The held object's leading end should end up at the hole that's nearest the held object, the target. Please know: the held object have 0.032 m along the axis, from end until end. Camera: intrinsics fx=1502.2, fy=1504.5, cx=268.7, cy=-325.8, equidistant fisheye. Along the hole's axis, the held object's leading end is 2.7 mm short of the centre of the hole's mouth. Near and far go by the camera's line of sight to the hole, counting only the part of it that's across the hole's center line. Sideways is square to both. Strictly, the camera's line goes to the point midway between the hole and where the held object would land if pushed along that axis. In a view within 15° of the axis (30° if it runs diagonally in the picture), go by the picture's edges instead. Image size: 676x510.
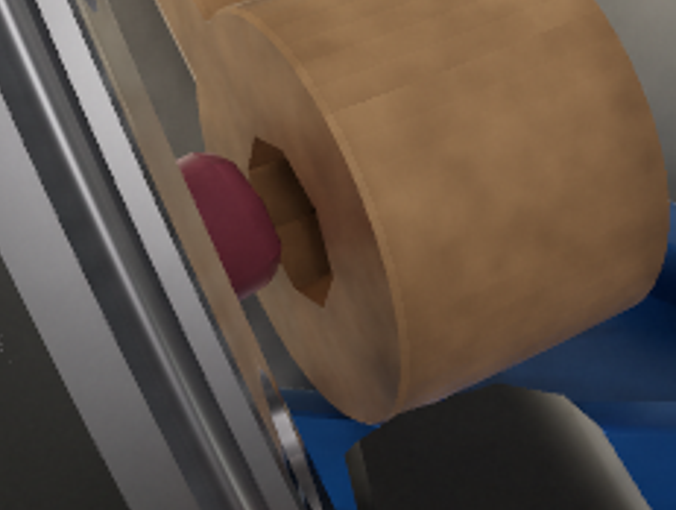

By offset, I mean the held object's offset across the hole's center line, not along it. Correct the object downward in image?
Yes

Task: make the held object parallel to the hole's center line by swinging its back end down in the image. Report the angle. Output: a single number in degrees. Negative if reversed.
-9.0

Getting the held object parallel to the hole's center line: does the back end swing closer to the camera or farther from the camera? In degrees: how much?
farther, 0.2°

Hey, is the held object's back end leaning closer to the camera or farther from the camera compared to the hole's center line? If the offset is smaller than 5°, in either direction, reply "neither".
neither

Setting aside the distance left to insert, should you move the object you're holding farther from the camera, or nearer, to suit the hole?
Nearer

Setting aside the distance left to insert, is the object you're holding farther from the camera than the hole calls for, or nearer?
Farther
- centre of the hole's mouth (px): (288, 222)
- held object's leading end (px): (247, 209)
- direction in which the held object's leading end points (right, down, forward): [0.83, -0.35, 0.44]
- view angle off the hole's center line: 72.7°
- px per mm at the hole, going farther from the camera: 3.3
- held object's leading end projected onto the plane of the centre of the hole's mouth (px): (273, 199)
